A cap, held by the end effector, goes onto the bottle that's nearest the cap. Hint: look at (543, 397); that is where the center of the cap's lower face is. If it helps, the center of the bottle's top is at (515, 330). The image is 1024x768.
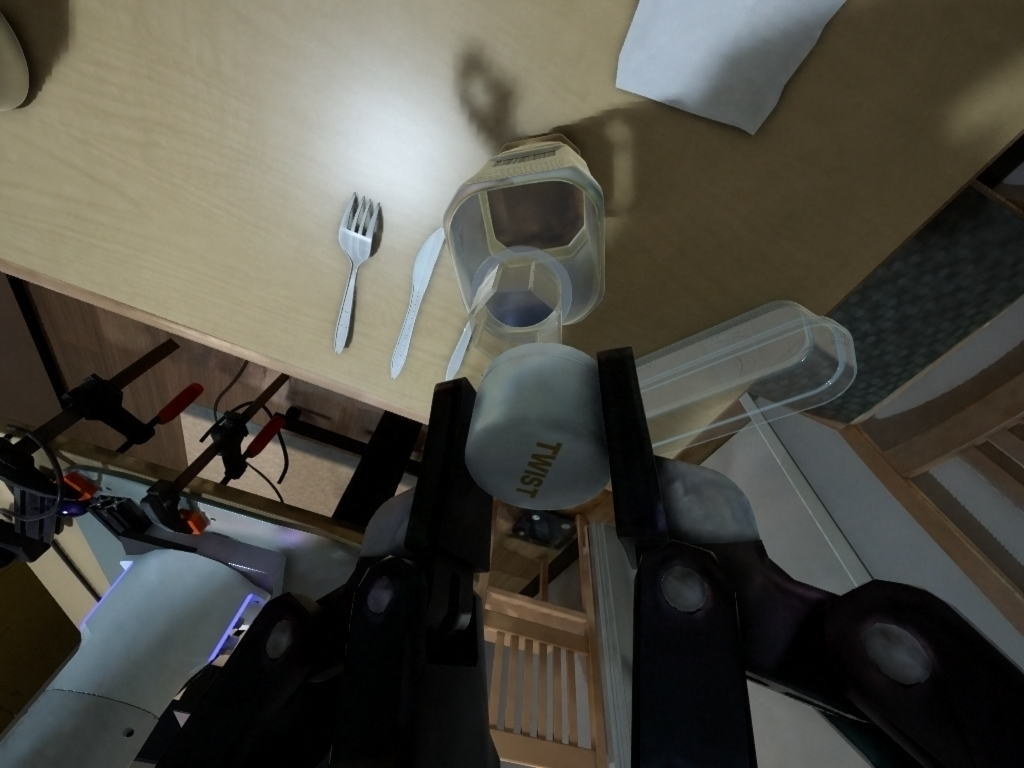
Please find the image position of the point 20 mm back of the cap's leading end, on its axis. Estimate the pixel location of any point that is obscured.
(536, 464)
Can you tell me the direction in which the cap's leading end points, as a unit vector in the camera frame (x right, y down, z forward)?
[0.13, -0.64, 0.75]
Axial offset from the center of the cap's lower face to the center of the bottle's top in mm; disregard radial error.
20 mm
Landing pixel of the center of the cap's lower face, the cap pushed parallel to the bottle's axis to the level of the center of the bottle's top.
(544, 353)
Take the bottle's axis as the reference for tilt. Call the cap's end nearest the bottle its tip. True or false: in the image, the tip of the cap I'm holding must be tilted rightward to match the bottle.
False
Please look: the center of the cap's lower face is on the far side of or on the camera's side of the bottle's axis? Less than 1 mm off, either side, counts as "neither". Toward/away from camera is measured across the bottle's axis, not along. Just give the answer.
far side
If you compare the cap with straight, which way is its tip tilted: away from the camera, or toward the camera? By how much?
Toward the camera, 3.5 degrees
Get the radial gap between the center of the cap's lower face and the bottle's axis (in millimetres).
11 mm
